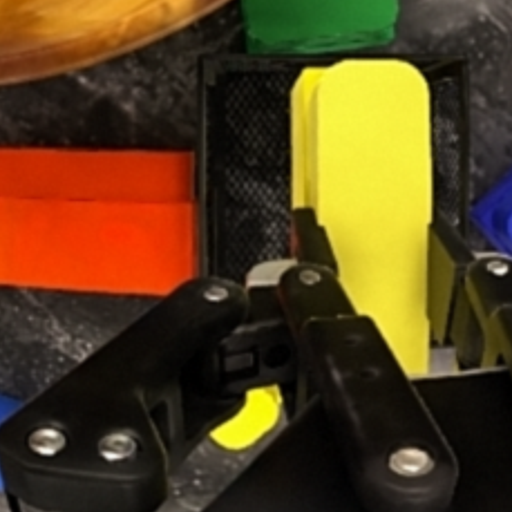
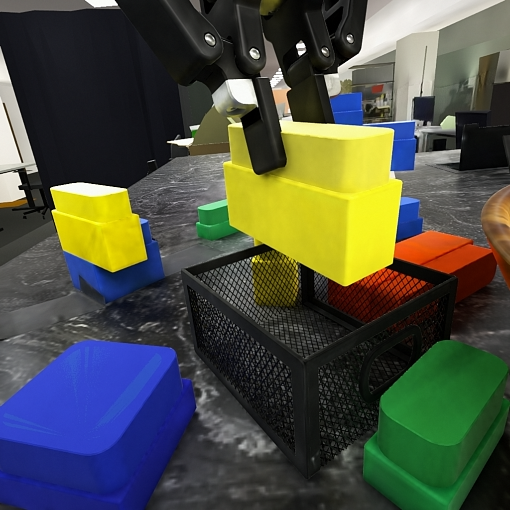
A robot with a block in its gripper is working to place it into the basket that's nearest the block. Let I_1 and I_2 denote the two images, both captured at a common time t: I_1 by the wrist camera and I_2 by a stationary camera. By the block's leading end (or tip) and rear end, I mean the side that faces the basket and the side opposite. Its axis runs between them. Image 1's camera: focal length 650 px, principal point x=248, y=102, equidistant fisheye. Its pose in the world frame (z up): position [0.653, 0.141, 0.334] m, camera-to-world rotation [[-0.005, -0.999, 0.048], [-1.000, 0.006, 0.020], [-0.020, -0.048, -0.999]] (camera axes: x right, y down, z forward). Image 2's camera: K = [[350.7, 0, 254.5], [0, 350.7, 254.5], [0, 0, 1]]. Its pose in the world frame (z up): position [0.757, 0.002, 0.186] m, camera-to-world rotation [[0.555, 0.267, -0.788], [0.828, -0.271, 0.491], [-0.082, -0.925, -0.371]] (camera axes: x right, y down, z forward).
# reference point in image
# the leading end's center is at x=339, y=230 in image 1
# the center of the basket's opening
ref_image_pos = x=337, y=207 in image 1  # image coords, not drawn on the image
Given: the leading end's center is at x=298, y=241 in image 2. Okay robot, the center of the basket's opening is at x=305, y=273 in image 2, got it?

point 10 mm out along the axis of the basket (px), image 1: x=340, y=210
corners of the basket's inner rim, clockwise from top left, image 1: x=202, y=58, x=463, y=58, x=459, y=342, x=205, y=350
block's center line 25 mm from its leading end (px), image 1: x=352, y=236
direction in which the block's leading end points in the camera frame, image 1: [-0.02, 0.12, 0.99]
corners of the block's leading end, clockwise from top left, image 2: x=228, y=224, x=270, y=212, x=394, y=263, x=345, y=287
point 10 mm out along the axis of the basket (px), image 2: x=304, y=256
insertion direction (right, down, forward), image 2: [0.08, 0.92, 0.37]
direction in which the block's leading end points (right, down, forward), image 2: [0.07, 0.89, 0.45]
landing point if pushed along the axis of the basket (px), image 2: x=299, y=269
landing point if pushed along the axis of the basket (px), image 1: x=334, y=223

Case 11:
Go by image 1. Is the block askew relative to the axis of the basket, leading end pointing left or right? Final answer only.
left

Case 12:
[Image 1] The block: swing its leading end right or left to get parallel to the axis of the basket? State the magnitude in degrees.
2° right

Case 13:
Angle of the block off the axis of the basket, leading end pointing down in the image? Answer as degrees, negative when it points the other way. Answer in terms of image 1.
+4

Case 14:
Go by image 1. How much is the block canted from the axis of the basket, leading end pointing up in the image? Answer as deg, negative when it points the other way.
-4

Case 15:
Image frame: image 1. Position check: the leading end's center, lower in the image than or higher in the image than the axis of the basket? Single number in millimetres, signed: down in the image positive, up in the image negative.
+6

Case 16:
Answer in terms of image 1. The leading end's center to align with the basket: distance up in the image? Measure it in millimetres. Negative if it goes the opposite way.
+6
